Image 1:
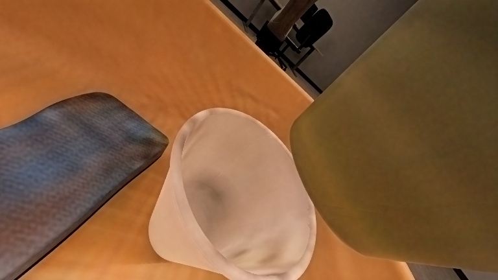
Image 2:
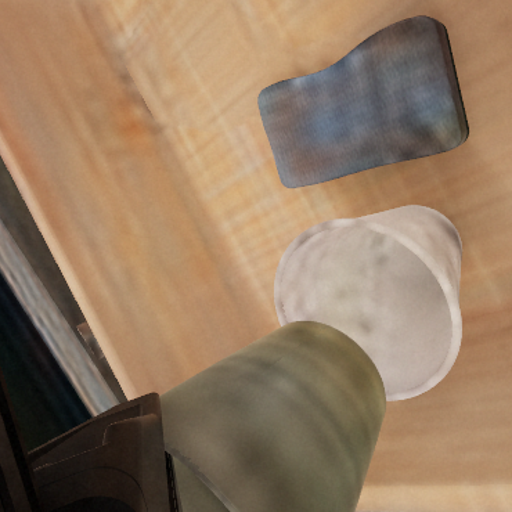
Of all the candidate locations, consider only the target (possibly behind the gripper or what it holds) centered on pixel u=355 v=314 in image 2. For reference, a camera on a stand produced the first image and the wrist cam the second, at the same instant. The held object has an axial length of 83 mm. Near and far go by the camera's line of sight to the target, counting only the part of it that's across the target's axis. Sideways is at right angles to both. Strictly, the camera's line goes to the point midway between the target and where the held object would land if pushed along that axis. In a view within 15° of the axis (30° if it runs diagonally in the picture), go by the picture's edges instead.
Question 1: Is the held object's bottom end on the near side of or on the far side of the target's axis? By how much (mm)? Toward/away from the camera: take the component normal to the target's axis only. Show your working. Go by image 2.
Image 2: leading end at (325, 376), target at (355, 314)
Image 1: leading end at (329, 175), target at (261, 172)
Let g be the gap along the axis, d the offset away from image 2's camera, and s the offset to the right in image 2
s ≈ 7.6 mm
In image 2 it looks 27.1 mm out along the axis: 0.57 g + 0.82 d - 0.03 s = 27.1
In image 1 it looks 22.8 mm out along the axis: 0.79 g - 0.22 d + 0.57 s = 22.8
Solving: g = 27.4 mm, d = 14.3 mm
Answer: Far side, 14.3 mm
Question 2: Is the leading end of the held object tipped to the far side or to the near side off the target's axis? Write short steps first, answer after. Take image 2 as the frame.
Leading end at (325, 376)
50 mm back along its center line: (253, 463)
If it were straight, that would be at (256, 458)
The difference has a component of 6.0 px to the far side
At about 1.84 px/mm, that's 6.0 / 1.84 = 3.3 mm
Its back end leans asin(3.3 / 50) = 4° that way, so its leading end points to the near side
Answer: Near side
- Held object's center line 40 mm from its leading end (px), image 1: (476, 119)
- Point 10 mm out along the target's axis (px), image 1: (275, 163)
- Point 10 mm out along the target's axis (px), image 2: (346, 324)
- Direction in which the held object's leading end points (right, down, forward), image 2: [0.58, -0.33, 0.75]
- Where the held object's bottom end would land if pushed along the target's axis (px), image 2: (351, 344)
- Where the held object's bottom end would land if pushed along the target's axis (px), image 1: (280, 198)
